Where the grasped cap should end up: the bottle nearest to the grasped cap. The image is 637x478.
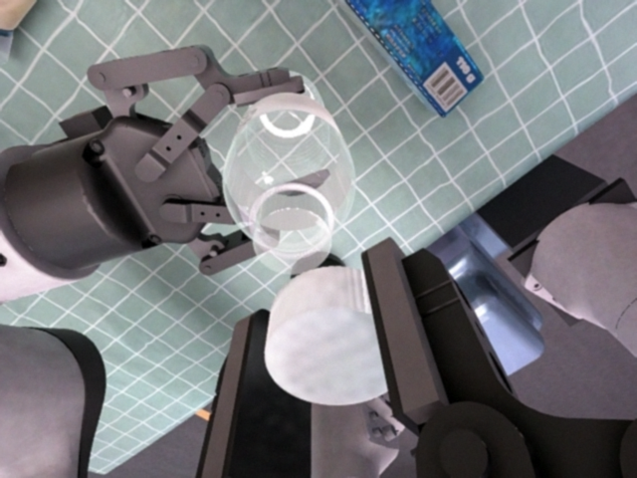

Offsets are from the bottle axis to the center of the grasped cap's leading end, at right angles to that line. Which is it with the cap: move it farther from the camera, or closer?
Move it farther from the camera, 2.6 mm.

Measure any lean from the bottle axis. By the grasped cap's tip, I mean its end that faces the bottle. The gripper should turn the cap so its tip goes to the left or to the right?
So the tip goes to the left.

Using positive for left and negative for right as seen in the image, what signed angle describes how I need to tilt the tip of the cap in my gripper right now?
5.5°

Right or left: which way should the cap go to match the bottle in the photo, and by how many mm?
Left, 9.7 mm

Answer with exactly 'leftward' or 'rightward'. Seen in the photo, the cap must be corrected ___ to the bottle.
leftward

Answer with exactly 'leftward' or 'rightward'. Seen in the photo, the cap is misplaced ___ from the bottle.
rightward
